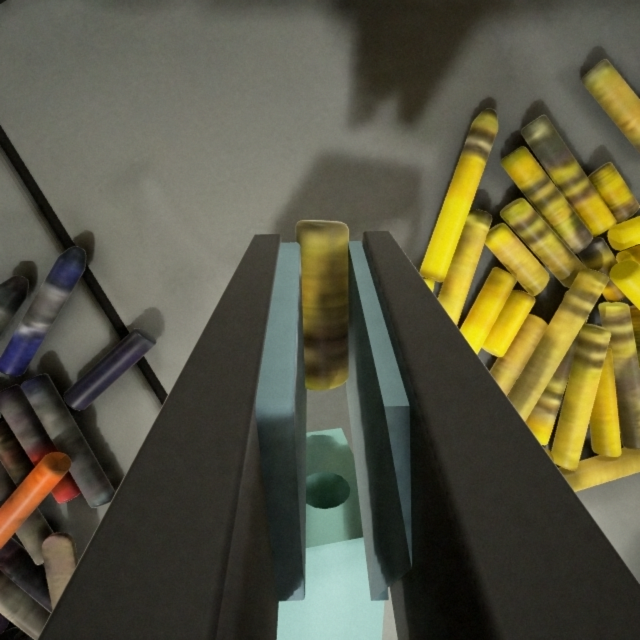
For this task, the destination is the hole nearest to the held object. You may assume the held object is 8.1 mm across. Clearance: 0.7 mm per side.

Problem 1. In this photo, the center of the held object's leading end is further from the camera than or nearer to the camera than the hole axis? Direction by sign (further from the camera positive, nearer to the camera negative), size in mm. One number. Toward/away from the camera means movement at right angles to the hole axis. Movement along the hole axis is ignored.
0

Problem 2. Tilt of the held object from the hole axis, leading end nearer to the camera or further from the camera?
Nearer

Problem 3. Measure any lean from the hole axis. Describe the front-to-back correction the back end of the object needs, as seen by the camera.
Leaning toward the camera

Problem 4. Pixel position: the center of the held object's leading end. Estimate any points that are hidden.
(325, 385)

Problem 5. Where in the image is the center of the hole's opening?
(324, 489)

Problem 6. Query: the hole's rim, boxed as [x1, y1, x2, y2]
[298, 471, 350, 509]

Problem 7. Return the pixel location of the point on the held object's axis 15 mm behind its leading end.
(324, 299)

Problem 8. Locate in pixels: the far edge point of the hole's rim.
(324, 471)

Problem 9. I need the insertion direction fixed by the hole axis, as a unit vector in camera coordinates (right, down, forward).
[0.01, 0.93, 0.37]

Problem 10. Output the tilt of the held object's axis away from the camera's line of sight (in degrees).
66°

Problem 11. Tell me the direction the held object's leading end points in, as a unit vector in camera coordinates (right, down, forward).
[0.02, 0.96, 0.27]

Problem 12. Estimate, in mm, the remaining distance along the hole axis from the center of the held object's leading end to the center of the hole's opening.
23 mm

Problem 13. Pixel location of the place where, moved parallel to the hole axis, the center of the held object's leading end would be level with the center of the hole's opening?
(325, 490)
